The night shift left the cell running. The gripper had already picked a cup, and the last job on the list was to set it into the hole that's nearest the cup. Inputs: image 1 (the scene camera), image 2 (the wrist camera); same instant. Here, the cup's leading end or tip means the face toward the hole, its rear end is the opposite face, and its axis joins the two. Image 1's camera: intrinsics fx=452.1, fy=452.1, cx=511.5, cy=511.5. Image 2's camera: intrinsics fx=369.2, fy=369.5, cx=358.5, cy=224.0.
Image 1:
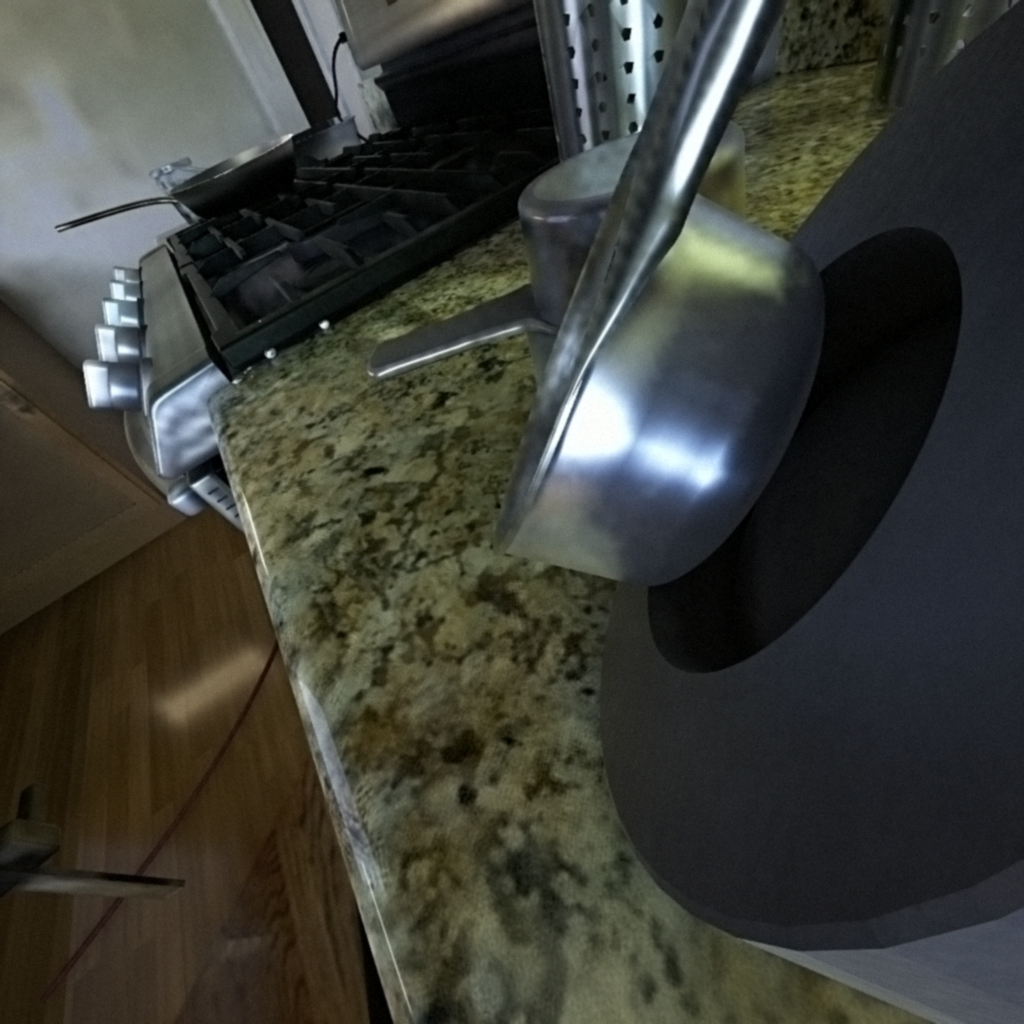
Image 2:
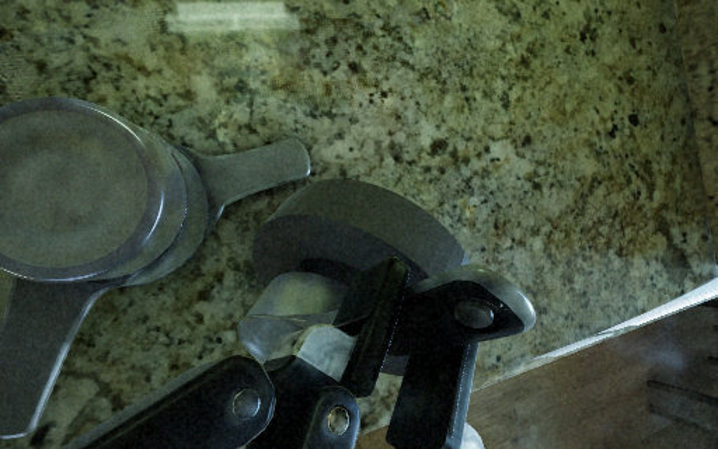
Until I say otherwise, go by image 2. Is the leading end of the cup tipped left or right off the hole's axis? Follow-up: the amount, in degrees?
left, 7.3°
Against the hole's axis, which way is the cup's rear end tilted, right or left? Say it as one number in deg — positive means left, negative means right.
-7.3
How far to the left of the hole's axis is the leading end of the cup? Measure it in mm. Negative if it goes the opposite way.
8.4
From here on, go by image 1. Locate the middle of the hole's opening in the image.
(744, 464)
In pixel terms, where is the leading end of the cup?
(697, 431)
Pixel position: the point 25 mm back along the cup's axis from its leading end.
(555, 380)
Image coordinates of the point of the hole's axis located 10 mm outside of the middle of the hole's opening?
(681, 440)
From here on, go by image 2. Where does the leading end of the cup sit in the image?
(324, 308)
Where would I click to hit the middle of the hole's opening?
(346, 307)
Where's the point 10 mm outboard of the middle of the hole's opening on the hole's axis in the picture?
(336, 324)
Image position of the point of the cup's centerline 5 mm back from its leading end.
(320, 317)
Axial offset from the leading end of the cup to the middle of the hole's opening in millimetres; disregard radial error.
6.3 mm
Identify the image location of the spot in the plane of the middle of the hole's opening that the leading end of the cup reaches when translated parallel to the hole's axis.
(330, 298)
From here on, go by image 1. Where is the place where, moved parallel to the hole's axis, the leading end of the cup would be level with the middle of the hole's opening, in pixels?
(733, 445)
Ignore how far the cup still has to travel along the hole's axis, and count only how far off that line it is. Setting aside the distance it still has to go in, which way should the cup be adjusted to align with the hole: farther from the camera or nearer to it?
Nearer
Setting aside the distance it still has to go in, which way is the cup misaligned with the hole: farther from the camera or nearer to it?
Farther
